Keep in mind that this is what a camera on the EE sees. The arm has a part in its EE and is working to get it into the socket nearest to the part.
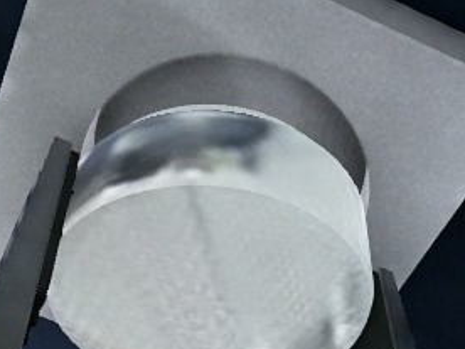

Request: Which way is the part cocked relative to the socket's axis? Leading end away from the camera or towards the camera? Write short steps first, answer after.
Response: Leading end at x=212, y=208
30 mm back along its center line: x=205, y=305
If it were straight, that would be at x=196, y=281
The difference has a component of 24.3 px away from the camera
At about 3.76 px/mm, that's 24.3 / 3.76 = 6.5 mm
Its tail end leans asin(6.5 / 30) = 13° that way, so its leading end points towards the camera
=> Towards

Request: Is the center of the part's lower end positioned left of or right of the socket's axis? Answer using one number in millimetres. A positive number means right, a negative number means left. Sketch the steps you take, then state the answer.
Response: Leading end at x=212, y=208, socket at x=221, y=192
Gap along the axis ≈ 8.1 mm
Pushed straight in, it lands at x=216, y=191
Its miss has a component of 5.0 px left
Scale that way ≈ 4.03 px/mm
Offset = 5.0 / 4.03 = 1.2 mm
=> -1.2

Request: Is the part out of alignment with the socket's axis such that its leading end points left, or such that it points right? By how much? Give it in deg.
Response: Left, 6°
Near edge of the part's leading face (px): x=237, y=106
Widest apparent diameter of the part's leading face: 259 px
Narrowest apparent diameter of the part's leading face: 186 px
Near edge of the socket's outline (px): x=251, y=56
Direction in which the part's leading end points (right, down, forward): [0.07, -0.71, 0.70]
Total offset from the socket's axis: 1.2 mm
